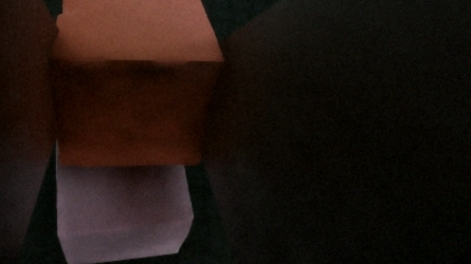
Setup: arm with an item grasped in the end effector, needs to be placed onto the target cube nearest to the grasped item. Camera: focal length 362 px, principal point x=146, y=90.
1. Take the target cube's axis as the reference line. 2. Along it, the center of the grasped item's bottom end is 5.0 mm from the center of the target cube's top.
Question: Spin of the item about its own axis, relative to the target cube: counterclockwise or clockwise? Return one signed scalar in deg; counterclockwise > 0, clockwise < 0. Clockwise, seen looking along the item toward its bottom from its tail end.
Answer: -5
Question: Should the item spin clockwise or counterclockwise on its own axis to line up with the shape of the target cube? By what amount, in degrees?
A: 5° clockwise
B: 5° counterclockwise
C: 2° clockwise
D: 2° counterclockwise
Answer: B
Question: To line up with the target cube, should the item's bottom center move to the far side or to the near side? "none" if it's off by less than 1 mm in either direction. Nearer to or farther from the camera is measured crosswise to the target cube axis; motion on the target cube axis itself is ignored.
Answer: near side
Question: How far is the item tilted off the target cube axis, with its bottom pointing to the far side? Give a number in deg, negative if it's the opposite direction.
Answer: -14
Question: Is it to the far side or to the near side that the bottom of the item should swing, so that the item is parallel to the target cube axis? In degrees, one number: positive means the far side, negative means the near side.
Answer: 14
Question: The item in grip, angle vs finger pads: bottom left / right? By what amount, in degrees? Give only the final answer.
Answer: right, 3°
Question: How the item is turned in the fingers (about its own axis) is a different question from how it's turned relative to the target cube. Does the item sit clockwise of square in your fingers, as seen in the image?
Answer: No
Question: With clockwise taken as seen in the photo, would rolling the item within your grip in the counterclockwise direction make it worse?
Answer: Yes
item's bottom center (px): x=128, y=115
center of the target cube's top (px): x=120, y=164
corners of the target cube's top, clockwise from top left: x=55, y=116, x=172, y=107, x=196, y=220, x=53, y=238
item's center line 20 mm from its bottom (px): x=132, y=55
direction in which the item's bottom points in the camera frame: [-0.07, 0.77, 0.63]
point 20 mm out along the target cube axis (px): x=121, y=125
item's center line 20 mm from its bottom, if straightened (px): x=131, y=68
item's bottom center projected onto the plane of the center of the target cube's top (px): x=128, y=124
